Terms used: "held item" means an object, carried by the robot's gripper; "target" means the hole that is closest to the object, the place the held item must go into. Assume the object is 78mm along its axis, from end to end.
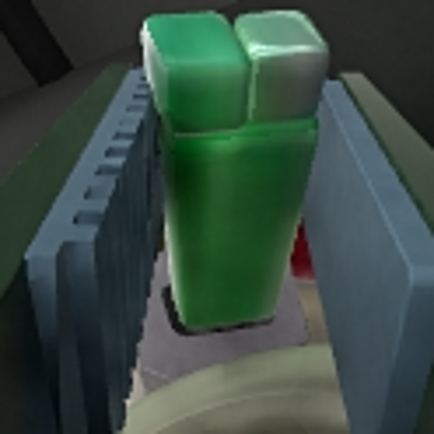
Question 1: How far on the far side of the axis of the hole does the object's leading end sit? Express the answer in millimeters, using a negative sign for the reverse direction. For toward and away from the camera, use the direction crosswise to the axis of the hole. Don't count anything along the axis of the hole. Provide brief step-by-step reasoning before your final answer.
Leading end at x=223, y=306, hole at x=217, y=304
Gap along the axis ≈ 3.6 mm
Pushed straight in, it lands at x=223, y=312
Its miss has a component of 7.8 px to the near side
Scale that way ≈ 4.03 px/mm
Offset = 7.8 / 4.03 = 1.9 mm
Answer: -1.9

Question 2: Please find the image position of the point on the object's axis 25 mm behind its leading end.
x=228, y=254

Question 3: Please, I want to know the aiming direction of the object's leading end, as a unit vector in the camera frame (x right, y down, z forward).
[-0.06, 0.56, 0.83]

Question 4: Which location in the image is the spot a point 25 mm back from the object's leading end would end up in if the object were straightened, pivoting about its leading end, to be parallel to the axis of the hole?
x=227, y=255
